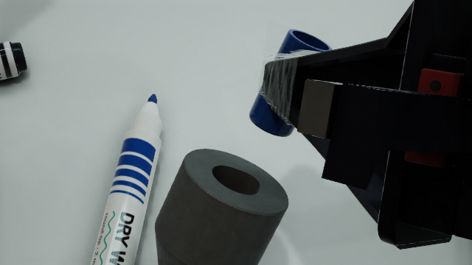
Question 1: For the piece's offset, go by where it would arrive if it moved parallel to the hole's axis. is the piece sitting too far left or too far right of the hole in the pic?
too far right

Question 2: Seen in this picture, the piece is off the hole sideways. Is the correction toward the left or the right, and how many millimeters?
Toward the left, 2.0 mm

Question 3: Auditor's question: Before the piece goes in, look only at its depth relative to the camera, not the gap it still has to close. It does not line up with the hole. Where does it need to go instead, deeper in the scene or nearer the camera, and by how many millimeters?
Nearer the camera, 5.3 mm

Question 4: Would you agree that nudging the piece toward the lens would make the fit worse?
No

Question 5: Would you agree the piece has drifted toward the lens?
No
